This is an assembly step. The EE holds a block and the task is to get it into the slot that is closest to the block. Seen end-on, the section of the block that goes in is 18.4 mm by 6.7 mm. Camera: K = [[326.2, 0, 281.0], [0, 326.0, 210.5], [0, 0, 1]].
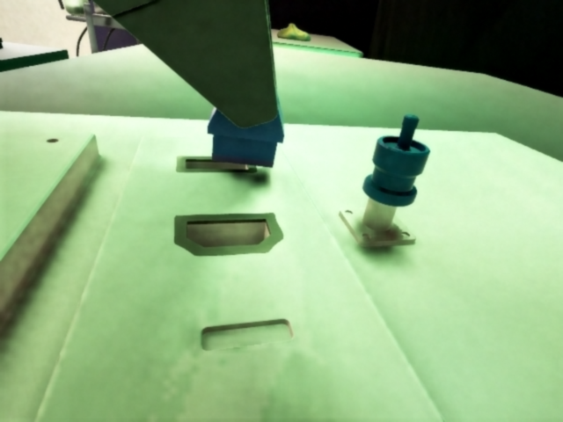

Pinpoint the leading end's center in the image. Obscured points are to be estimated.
[243, 158]

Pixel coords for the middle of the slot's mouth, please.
[217, 164]

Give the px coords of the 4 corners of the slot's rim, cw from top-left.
[185, 158], [246, 159], [249, 169], [184, 168]

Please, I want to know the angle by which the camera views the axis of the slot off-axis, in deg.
66

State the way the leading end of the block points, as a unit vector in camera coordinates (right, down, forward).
[-0.16, 0.74, 0.65]

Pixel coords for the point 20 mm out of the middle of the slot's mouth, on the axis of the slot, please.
[217, 99]

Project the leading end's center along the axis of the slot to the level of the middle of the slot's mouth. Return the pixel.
[242, 169]

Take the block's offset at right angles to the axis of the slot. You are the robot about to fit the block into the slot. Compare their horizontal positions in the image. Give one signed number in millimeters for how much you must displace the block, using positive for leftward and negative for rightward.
+8 mm

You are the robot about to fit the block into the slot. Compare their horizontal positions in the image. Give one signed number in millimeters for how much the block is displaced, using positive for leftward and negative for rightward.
-8 mm

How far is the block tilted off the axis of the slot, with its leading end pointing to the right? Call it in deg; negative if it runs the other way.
-2

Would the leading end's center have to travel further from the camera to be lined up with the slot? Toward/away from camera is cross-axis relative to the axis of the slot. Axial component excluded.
yes

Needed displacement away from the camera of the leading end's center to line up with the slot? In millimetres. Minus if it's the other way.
3

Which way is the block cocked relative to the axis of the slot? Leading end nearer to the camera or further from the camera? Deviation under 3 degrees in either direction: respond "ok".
further

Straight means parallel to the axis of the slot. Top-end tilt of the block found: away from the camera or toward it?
The top end is tilted 10° toward the camera.

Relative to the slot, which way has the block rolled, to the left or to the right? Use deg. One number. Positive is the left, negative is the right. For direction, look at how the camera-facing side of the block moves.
10

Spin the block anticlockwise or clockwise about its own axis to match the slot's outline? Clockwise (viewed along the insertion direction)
anticlockwise
